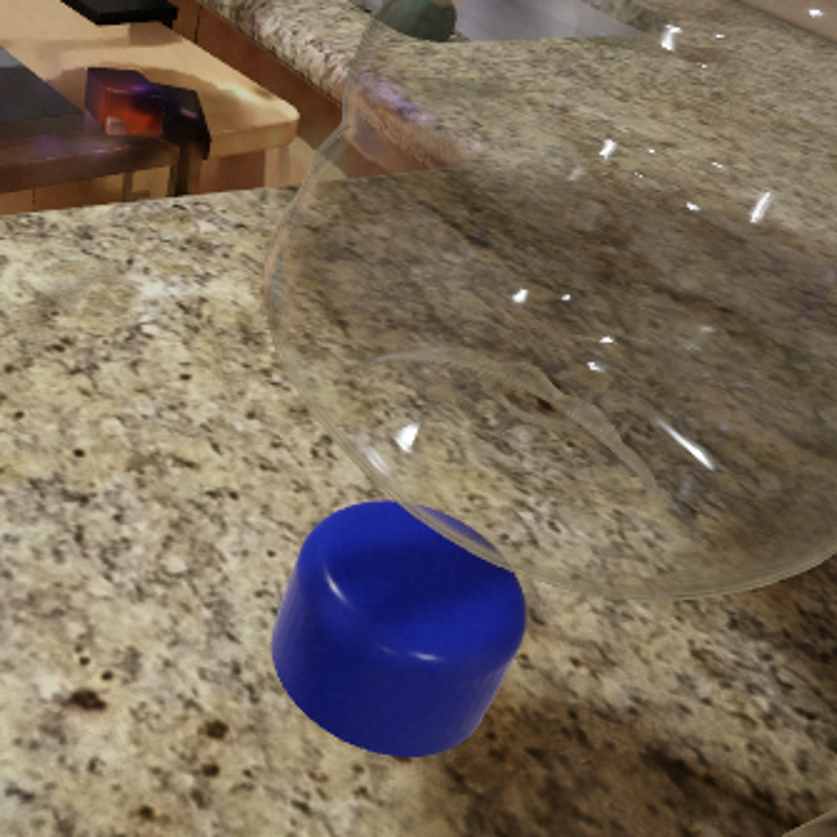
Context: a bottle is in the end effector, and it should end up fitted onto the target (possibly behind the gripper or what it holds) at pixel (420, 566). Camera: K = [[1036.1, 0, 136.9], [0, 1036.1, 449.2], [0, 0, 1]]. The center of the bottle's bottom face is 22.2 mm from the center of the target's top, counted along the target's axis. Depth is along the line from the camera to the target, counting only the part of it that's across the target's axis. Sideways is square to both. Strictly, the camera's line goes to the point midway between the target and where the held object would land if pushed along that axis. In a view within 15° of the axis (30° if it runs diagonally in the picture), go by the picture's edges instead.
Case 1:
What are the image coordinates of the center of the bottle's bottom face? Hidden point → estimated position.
(500, 448)
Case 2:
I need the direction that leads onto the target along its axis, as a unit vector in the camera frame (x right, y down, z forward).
[-0.12, 0.76, 0.64]
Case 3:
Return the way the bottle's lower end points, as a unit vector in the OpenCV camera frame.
[-0.30, 0.79, 0.53]
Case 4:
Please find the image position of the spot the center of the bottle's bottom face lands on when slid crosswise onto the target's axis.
(476, 436)
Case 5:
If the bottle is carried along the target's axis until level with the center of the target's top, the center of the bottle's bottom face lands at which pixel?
(440, 578)
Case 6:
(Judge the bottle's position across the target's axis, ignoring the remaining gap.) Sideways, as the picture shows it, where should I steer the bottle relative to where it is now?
Further left
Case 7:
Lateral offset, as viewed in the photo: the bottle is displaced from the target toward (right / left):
Right
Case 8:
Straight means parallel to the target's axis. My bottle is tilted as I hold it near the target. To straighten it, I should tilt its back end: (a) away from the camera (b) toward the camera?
b
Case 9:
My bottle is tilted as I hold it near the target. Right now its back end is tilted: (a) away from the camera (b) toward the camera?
a
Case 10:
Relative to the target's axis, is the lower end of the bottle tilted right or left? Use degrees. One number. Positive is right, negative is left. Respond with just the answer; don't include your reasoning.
-6
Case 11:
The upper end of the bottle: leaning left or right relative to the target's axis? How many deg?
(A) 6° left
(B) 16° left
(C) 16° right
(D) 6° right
D
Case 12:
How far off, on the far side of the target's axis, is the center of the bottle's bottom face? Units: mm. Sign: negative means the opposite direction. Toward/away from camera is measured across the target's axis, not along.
0
